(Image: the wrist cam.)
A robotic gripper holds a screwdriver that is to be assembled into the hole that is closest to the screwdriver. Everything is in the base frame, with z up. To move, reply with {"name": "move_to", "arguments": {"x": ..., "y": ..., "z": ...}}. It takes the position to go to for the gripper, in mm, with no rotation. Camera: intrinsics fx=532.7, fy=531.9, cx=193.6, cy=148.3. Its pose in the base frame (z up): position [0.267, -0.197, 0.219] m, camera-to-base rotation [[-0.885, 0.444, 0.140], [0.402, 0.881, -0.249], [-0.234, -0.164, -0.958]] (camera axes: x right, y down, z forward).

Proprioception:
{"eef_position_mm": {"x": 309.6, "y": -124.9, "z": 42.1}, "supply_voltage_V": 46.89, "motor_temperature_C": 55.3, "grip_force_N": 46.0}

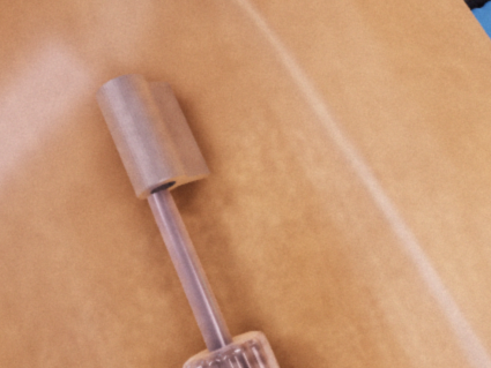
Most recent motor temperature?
55.3 C
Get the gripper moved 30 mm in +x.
{"name": "move_to", "arguments": {"x": 339.6, "y": -124.9, "z": 42.1}}
